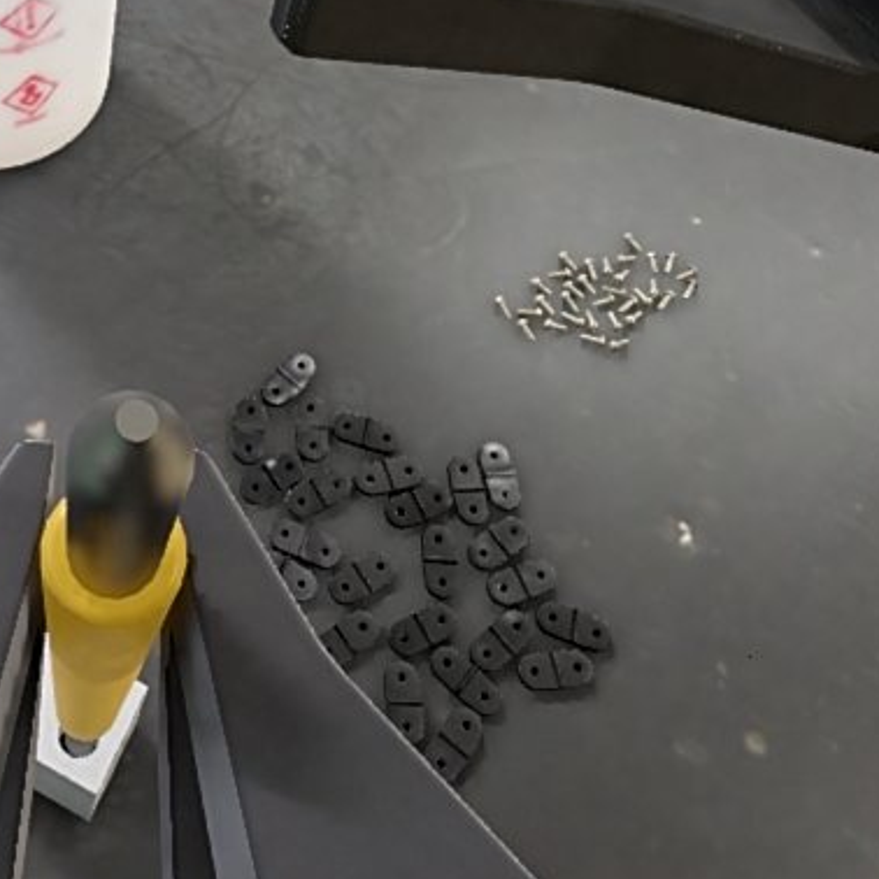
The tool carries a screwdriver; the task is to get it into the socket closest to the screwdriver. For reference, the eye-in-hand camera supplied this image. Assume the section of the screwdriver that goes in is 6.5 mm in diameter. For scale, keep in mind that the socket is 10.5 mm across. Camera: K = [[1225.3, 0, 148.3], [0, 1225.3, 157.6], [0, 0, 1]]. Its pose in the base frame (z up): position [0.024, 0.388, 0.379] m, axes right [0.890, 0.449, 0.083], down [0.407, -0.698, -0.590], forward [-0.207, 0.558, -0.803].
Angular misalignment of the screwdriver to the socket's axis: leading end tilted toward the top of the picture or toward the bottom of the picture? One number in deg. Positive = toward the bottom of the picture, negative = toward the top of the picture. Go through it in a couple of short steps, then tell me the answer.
Leading end at (80, 741)
50 mm back along its center line: (83, 725)
If it were straight, that would be at (90, 687)
The difference has a component of 37.6 px toward the bottom of the picture
At about 5.6 px/mm, that's 37.6 / 5.6 = 6.7 mm
Its back end leans asin(6.7 / 50) = 8° that way, so its leading end points toward the top of the picture
Answer: -8
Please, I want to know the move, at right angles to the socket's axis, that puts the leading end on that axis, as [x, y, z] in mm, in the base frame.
[-2.6, 6.1, 0.0]
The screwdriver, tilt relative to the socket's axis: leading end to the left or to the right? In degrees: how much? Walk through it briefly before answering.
Leading end at (80, 741)
50 mm back along its center line: (83, 725)
If it were straight, that would be at (90, 687)
The difference has a component of 6.1 px to the left
At about 5.23 px/mm, that's 6.1 / 5.23 = 1.2 mm
Its back end leans asin(1.2 / 50) = 1° that way, so its leading end points to the right
Answer: right, 1°
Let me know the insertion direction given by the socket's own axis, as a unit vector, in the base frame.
[0.00, 0.00, -1.00]
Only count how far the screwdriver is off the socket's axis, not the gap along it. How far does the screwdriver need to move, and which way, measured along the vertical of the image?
6.6 mm toward the top
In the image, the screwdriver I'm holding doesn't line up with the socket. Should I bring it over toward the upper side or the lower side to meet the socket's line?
upper
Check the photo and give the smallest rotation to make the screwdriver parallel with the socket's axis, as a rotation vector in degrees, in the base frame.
[-7, -2, 0]
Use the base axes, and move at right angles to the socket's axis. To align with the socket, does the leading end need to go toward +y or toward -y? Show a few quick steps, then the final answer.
Move to the right ≈ 0.4 mm, along [0.89, 0.45, 0.00]
Move toward the bottom of the picture ≈ -6.6 mm, along [0.45, -0.89, 0.00]
y: 0.4 × 0.45 + -6.6 × -0.89 = 6.1 mm
Answer: +y
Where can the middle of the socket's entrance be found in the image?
(79, 734)
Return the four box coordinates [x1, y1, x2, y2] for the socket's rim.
[57, 711, 100, 758]
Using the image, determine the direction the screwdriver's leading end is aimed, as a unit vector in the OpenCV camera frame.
[-0.06, 0.48, 0.88]
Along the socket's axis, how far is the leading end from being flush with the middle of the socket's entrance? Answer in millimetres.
Unclear when looking along the axis: about 6 to 40 mm. A side view would settle it.
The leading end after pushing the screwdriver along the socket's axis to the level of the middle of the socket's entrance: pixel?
(76, 764)
